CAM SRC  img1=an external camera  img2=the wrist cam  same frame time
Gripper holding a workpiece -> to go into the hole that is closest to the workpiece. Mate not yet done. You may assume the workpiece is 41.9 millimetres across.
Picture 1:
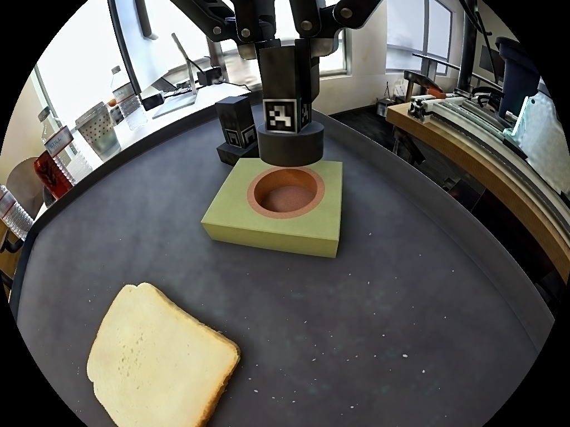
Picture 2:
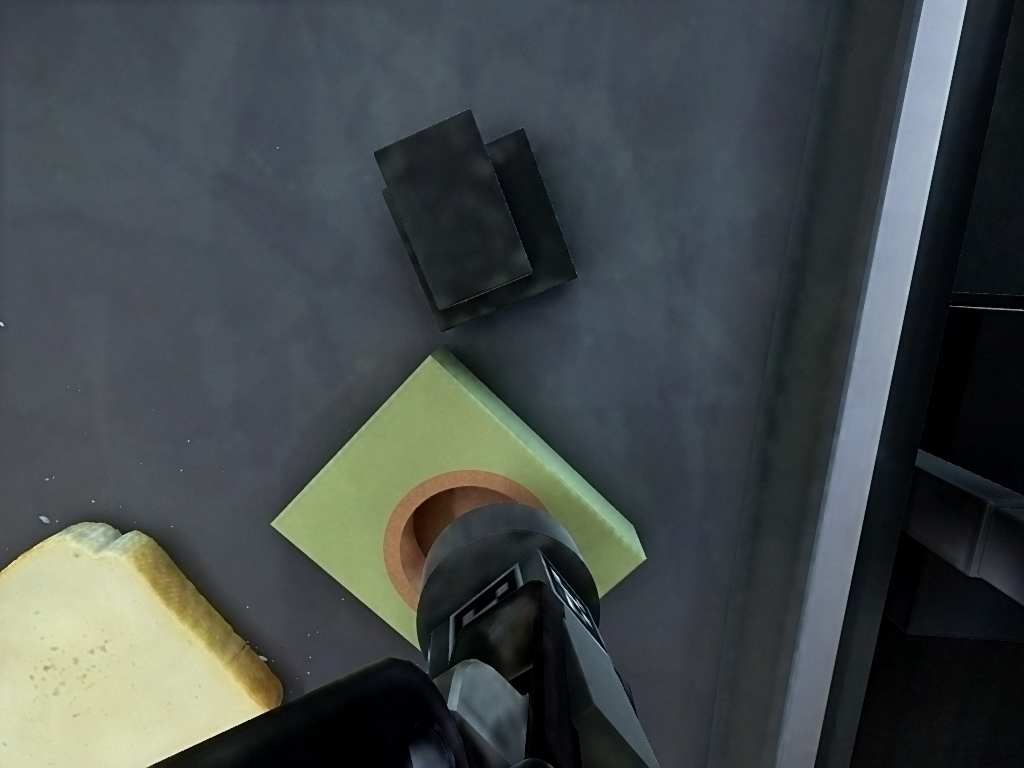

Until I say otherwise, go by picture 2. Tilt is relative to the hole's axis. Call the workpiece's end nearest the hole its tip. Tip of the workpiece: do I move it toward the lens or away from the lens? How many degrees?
Toward the lens, 7°
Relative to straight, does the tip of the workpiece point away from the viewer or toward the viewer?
away
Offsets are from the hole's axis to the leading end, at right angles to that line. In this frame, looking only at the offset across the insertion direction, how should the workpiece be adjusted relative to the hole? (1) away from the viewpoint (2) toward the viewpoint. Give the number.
1
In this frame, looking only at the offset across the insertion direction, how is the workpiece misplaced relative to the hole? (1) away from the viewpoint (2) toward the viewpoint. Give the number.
2
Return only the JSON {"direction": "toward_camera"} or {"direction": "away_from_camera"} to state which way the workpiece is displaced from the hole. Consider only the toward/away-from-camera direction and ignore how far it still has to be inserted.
{"direction": "toward_camera"}
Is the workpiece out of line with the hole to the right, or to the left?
right
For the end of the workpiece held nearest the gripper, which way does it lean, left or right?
right
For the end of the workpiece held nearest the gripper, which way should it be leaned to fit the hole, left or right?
left
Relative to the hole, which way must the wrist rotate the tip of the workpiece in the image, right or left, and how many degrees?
Right, 7 degrees
